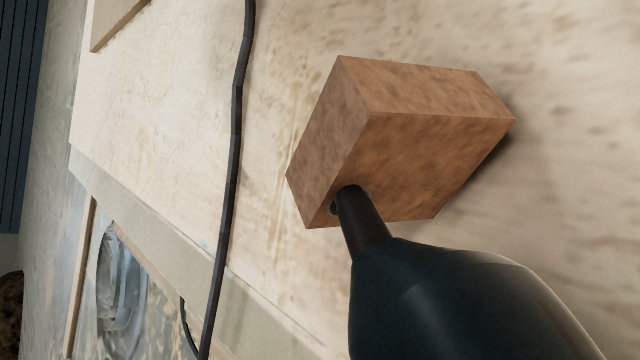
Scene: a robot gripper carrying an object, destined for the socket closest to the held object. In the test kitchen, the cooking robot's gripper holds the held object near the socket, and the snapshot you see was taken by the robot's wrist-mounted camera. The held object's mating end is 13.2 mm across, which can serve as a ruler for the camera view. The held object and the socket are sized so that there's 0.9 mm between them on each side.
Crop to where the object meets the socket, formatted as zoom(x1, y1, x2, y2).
zoom(200, 80, 420, 300)
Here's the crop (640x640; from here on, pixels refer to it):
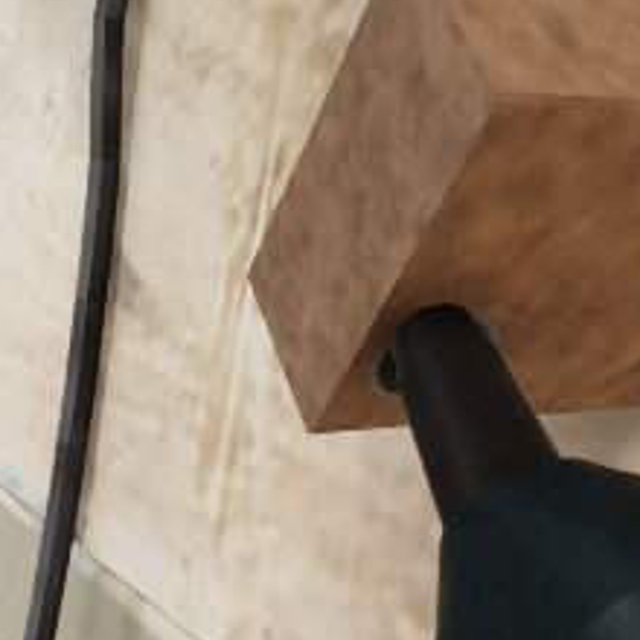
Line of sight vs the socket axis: 60°
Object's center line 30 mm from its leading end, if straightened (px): (537, 556)
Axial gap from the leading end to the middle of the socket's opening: 0.5 mm
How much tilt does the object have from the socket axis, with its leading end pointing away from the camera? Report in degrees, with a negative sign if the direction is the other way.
6
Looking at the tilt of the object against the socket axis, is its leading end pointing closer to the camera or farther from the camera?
Farther
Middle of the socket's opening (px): (434, 358)
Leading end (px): (432, 332)
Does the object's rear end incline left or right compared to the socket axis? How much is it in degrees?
Left, 1°
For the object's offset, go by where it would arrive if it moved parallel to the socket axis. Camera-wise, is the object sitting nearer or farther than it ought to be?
nearer
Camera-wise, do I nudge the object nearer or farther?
farther
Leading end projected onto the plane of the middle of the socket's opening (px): (430, 329)
